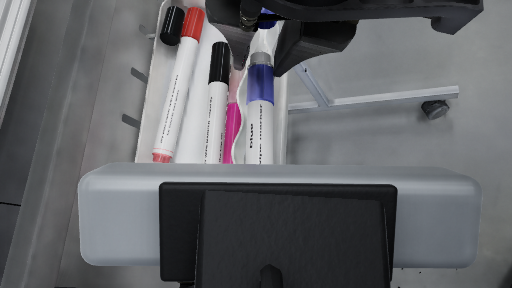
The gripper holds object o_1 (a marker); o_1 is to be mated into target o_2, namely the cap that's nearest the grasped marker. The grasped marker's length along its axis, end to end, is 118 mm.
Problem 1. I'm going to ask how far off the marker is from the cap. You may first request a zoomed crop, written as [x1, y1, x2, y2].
[150, 0, 320, 170]
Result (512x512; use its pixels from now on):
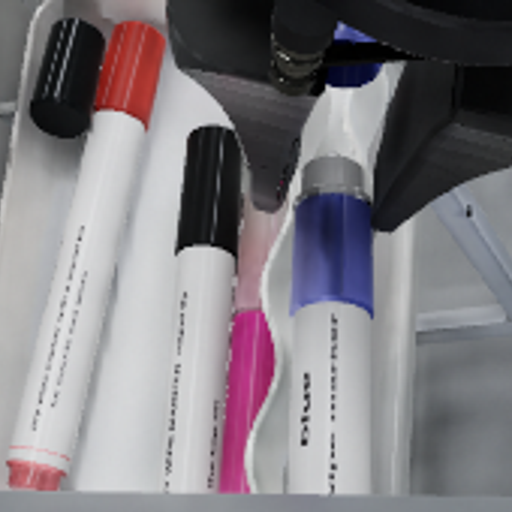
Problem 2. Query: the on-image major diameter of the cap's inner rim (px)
66
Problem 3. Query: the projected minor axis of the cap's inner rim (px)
48
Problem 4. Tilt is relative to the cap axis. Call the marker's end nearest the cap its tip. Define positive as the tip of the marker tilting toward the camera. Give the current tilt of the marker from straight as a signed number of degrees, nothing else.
7
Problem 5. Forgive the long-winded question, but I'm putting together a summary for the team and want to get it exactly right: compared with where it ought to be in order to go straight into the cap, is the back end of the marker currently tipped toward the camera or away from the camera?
Away
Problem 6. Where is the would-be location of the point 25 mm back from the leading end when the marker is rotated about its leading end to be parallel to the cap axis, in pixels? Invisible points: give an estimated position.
(321, 248)
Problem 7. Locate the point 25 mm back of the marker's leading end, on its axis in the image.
(331, 257)
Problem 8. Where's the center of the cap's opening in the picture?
(343, 64)
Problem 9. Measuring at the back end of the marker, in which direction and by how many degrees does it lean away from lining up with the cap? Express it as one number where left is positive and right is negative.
-5°
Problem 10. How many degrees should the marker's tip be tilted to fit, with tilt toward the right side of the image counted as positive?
5°
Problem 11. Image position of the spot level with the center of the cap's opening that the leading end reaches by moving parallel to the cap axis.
(342, 74)
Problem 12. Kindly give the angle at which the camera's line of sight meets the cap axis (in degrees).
47
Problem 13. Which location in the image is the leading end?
(333, 152)
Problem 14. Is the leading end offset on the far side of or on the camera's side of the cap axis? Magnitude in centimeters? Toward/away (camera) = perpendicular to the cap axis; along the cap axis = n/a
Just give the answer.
0.31 cm to the far side
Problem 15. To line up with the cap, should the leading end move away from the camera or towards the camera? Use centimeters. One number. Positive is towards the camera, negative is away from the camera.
0.31
